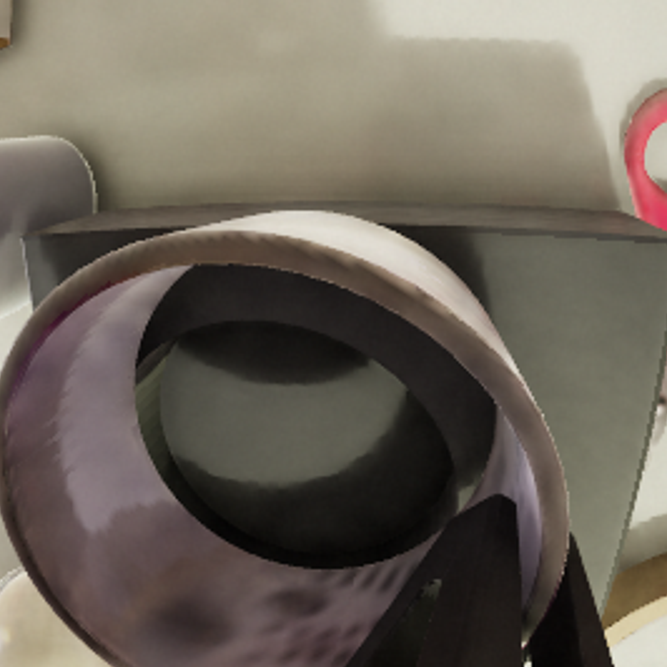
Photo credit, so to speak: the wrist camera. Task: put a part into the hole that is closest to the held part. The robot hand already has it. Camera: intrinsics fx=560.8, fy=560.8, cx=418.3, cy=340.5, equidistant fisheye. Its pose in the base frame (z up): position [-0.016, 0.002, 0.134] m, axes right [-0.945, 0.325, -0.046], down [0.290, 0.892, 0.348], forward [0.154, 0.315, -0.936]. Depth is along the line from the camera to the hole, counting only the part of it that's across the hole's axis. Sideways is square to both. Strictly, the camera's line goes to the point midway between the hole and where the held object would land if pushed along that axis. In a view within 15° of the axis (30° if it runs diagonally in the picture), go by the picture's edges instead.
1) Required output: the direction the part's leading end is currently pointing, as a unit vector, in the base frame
[0.08, 0.05, -1.00]
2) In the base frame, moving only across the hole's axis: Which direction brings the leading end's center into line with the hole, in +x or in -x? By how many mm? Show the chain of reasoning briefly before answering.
Move right ≈ 0.3 mm, along [-0.70, 0.72, 0.00]
Move away from the camera ≈ 24.2 mm, along [0.72, 0.70, 0.00]
x: 0.3 × -0.7 + 24.2 × 0.72 = 17.2 mm
Answer: +x, 17.2 mm
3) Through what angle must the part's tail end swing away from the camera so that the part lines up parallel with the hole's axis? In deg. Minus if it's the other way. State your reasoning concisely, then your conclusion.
Leading end at (305, 420)
30 mm back along its center line: (271, 504)
If it were straight, that would be at (261, 516)
The difference has a component of 13.7 px toward the camera
At about 5.0 px/mm, that's 13.7 / 5.0 = 2.7 mm
Its tail end leans asin(2.7 / 30) = 5° that way, so its leading end points away from the camera
Answer: 5
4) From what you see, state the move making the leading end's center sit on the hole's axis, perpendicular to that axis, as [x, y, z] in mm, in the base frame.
[17.1, 17.1, 0.0]
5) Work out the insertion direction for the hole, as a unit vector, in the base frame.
[0.00, 0.00, -1.00]
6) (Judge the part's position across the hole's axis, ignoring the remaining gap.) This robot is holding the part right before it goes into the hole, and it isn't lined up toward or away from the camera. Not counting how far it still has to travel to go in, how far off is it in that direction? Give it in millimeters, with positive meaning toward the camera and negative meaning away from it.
+24.2 mm
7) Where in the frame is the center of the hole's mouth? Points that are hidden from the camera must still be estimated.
(273, 494)
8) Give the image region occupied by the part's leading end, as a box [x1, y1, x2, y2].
[120, 211, 513, 579]
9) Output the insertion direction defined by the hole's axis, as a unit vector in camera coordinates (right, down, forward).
[0.05, -0.35, 0.94]
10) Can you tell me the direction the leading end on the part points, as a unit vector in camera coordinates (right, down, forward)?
[-0.01, -0.28, 0.96]
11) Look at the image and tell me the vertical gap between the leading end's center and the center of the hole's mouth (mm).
4.5 mm
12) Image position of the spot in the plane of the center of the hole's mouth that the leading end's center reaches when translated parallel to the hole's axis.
(311, 409)
